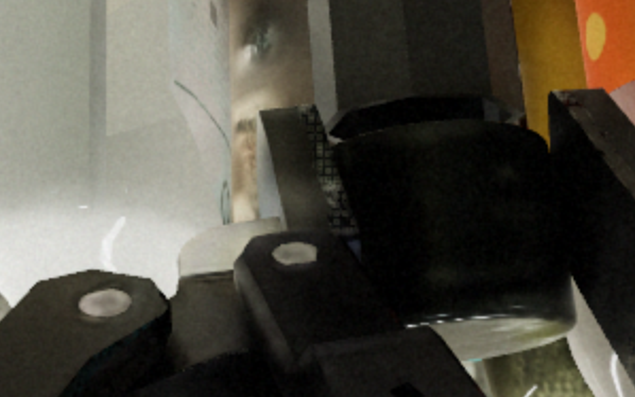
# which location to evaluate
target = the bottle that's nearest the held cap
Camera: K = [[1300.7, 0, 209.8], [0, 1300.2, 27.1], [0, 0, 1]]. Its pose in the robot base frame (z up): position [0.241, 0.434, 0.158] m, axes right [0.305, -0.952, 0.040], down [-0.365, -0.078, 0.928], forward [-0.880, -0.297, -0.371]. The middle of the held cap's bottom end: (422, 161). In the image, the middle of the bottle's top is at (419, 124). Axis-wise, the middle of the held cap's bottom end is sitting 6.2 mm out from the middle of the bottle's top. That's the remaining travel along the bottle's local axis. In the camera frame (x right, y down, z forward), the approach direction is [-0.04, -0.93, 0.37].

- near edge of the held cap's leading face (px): (418, 121)
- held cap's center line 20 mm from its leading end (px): (445, 309)
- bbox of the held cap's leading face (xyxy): [300, 118, 547, 196]
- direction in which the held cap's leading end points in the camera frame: [-0.08, -0.91, 0.40]
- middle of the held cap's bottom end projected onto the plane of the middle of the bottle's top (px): (417, 116)
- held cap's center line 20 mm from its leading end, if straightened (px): (438, 310)
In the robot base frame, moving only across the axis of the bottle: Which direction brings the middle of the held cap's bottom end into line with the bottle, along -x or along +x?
-x
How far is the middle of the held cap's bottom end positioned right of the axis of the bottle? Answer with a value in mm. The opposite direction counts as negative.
-0.1
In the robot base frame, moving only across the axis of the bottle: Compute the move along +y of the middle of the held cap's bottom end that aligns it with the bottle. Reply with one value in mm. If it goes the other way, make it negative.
-1.8
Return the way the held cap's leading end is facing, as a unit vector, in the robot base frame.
[-0.04, 0.03, -1.00]
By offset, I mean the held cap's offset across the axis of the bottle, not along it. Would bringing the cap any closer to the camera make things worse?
Yes
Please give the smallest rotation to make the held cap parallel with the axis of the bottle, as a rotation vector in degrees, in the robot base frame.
[-2, -2, 0]
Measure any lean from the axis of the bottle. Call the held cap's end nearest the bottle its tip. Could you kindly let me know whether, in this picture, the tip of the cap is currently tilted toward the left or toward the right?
The tip is tilted toward the left.
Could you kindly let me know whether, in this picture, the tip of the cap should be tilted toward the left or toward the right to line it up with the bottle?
The tip should be tilted toward the right.
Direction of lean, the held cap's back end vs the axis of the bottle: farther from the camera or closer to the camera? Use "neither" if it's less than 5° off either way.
neither
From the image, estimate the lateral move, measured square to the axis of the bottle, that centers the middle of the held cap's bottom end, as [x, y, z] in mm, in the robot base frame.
[-3.2, -1.8, 0.0]
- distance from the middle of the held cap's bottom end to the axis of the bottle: 3.7 mm
